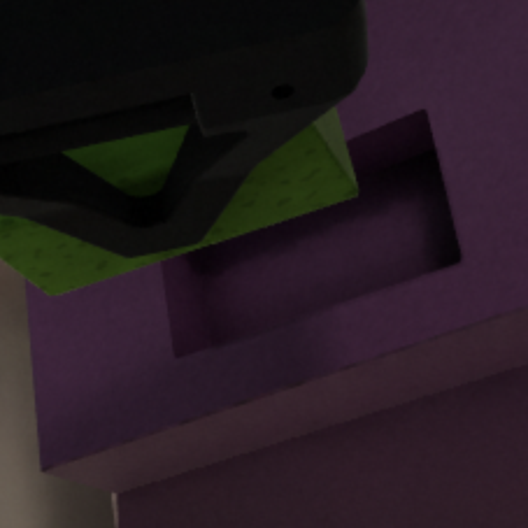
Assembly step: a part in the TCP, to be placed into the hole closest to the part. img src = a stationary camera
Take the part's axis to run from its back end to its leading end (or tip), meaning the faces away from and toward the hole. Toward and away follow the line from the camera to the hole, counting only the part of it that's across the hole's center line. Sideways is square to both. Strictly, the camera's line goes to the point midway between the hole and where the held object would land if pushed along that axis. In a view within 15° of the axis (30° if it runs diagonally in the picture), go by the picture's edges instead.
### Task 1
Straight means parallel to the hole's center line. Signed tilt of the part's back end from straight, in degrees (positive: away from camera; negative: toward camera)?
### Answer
-6°
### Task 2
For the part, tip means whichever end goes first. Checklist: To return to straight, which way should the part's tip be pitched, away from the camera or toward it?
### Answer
The tip should be pitched 6° toward the camera.
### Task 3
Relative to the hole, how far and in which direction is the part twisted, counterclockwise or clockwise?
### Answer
It's twisted 3° counterclockwise.
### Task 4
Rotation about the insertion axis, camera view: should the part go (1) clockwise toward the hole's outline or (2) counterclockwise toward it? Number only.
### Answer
1
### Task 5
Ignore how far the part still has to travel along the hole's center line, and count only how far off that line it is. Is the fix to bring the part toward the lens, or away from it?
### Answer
Away from the lens, 1.9 mm.
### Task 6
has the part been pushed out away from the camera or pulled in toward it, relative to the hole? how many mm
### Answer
pulled in toward the camera, 1.9 mm
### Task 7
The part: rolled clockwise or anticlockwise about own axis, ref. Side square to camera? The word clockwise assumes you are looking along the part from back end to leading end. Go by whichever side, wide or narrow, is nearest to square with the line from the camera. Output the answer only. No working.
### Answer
clockwise
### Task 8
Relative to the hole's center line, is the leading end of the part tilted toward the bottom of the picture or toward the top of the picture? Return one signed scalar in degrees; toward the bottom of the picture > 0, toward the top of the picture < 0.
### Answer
9
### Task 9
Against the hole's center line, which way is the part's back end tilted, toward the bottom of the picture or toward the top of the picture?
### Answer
up
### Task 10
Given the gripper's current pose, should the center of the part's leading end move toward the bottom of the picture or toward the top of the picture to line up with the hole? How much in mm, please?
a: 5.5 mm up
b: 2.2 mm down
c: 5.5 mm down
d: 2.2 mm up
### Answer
d
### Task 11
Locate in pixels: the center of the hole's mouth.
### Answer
(297, 239)
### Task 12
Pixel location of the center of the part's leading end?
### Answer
(187, 185)
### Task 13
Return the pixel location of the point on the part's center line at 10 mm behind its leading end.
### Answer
(164, 160)
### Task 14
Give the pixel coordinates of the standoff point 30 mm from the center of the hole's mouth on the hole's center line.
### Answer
(218, 190)
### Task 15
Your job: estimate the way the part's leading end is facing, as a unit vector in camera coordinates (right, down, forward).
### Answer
[0.38, 0.33, 0.86]
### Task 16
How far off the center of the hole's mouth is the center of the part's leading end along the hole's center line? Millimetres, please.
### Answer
40.7 mm
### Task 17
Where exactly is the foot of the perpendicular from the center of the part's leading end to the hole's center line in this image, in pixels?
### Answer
(186, 170)
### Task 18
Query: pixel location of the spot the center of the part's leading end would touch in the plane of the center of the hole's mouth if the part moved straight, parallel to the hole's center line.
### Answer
(298, 253)
